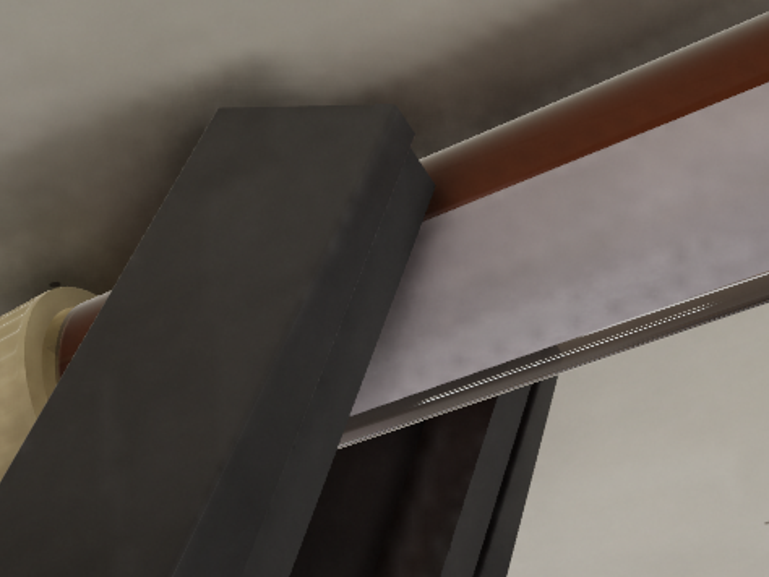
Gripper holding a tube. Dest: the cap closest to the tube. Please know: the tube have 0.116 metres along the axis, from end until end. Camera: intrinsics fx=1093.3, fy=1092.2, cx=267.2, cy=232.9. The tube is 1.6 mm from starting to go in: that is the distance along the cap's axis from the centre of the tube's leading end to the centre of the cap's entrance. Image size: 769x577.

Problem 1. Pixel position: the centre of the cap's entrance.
[114, 409]
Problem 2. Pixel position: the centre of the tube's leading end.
[122, 404]
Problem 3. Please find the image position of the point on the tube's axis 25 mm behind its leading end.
[297, 338]
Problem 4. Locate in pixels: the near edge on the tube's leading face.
[67, 430]
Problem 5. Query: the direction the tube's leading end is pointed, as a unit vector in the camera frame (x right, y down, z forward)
[-0.87, 0.36, 0.34]
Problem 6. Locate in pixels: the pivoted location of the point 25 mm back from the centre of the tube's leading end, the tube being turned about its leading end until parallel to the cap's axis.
[293, 324]
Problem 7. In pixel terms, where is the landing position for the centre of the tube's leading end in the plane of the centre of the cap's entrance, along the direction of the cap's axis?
[112, 409]
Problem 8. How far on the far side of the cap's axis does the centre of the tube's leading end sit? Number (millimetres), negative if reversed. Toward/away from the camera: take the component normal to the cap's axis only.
-0.4
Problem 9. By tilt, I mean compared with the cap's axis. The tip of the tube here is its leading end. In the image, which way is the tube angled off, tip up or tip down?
Tip up
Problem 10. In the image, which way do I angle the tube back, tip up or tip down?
Tip down
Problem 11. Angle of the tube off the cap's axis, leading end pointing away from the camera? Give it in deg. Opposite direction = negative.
1
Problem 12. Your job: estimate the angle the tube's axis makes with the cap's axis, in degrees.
4
